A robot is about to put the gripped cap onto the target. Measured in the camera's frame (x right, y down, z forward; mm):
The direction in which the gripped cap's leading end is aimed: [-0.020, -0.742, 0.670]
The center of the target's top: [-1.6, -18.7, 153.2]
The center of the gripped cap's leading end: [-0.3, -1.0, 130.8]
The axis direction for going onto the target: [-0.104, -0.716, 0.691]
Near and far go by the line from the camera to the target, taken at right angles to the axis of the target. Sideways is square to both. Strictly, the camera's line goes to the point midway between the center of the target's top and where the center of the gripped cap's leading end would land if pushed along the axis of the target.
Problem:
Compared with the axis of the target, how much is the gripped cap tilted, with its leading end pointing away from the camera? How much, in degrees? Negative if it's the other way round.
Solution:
-1.4
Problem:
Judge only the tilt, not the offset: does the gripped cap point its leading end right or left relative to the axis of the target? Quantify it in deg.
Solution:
right, 5.0 degrees
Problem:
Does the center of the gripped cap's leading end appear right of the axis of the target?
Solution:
no
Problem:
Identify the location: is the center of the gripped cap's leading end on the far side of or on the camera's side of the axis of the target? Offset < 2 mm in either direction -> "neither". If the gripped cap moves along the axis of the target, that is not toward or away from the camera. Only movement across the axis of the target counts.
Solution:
camera's side
